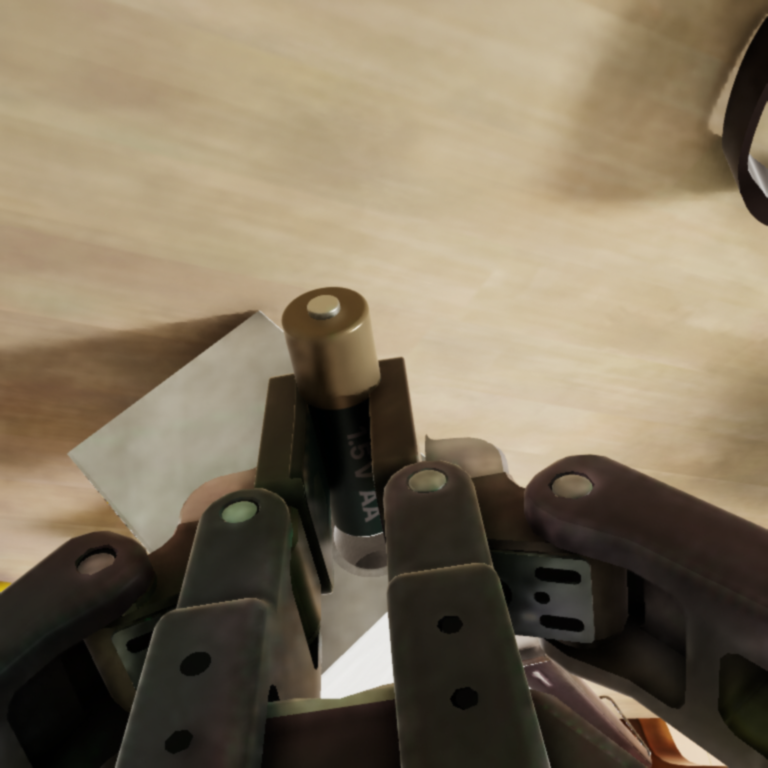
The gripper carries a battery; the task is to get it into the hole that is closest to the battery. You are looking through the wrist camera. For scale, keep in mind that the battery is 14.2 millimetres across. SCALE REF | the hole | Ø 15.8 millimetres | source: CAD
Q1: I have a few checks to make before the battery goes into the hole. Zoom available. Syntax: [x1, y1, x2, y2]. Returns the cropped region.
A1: [210, 200, 600, 590]
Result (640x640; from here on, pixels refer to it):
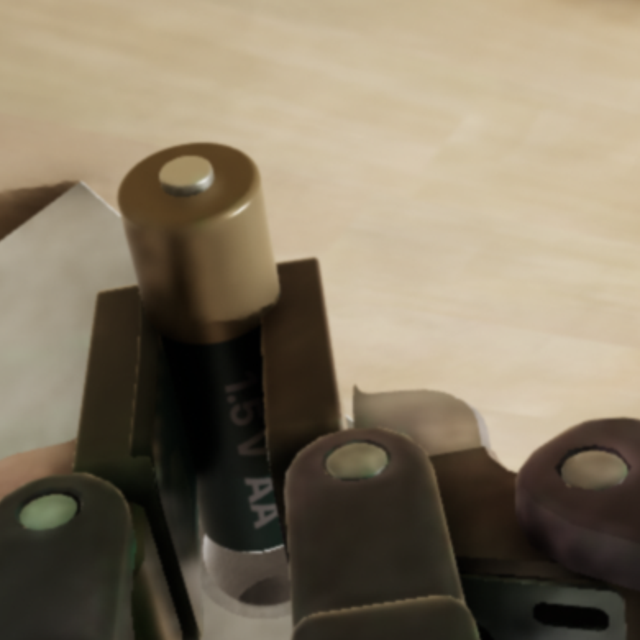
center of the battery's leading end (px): (257,512)
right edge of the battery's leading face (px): (315,499)
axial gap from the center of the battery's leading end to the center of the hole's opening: 10 mm
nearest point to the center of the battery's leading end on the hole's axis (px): (259,513)
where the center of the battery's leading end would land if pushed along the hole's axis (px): (264,544)
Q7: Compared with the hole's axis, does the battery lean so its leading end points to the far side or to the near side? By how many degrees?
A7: 17° to the near side
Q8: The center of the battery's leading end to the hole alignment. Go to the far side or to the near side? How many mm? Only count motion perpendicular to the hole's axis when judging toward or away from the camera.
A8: 0 mm
